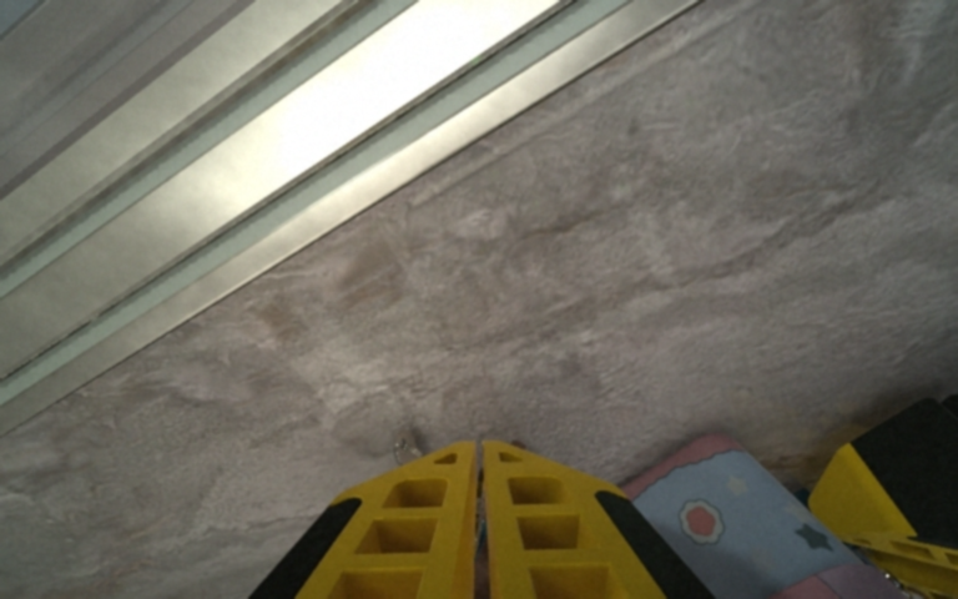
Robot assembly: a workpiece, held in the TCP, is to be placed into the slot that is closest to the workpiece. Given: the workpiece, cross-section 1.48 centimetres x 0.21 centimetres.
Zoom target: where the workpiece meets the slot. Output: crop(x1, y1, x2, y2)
crop(390, 390, 590, 590)
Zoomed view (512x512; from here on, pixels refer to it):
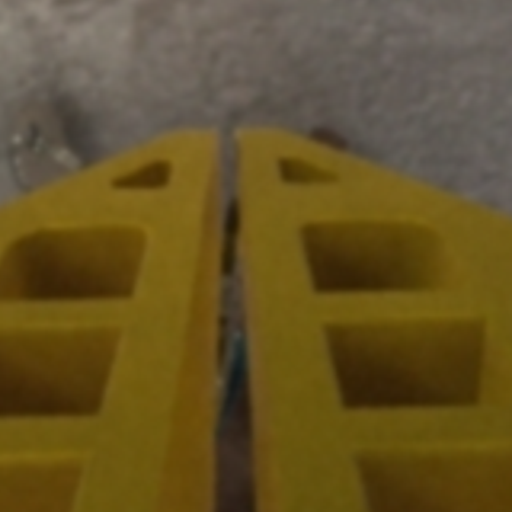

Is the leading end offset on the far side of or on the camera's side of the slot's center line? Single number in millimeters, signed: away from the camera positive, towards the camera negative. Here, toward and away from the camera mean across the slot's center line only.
-0.5

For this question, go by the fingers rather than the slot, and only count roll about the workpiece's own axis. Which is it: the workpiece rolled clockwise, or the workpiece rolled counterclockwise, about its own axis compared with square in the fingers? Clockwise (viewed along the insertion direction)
Clockwise

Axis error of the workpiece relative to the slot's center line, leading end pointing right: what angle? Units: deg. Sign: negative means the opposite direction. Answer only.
1

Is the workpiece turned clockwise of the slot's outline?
No.

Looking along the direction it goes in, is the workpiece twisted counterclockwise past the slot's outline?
Yes.

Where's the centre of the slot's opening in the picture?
(210, 405)

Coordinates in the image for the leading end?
(217, 395)

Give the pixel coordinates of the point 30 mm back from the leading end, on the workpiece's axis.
(236, 211)

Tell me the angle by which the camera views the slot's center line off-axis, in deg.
31 degrees

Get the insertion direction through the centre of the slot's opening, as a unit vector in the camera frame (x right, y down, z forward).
[-0.08, 0.94, 0.34]

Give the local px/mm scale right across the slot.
8.0

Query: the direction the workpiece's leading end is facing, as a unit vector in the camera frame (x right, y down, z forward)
[-0.07, 0.94, 0.33]

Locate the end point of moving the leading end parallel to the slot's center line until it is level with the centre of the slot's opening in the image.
(215, 411)

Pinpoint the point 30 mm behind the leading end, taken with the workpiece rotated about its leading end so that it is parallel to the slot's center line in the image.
(238, 215)
